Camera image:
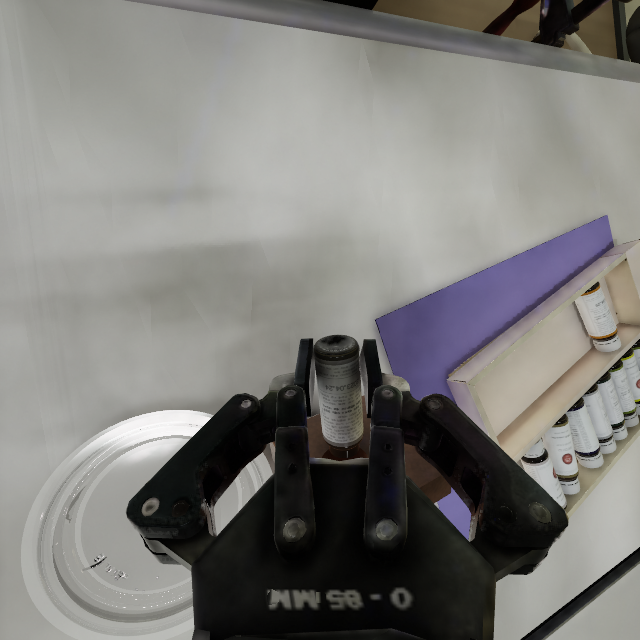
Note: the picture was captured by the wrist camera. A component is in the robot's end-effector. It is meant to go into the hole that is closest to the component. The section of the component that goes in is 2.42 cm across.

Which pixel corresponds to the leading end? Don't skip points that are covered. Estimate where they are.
[344, 447]

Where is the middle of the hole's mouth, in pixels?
[344, 461]

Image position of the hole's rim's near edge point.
[346, 481]

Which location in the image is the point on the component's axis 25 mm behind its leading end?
[341, 413]

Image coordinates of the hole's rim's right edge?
[368, 459]

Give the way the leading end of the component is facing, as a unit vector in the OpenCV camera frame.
[0.09, 0.92, 0.38]

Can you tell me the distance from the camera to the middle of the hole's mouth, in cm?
21.9 cm

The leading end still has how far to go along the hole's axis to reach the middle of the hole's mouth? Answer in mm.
4 mm

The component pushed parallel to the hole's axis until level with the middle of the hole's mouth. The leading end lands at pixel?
[344, 451]

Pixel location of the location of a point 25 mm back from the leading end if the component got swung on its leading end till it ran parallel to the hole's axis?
[341, 413]

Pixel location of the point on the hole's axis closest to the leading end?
[344, 456]

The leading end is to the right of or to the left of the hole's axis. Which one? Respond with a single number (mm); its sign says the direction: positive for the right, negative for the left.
1

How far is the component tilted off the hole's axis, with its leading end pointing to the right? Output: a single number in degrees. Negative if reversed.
0

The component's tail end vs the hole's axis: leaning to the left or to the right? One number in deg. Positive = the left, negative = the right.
0

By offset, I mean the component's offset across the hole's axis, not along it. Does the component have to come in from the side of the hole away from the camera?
Yes

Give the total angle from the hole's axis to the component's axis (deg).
1°
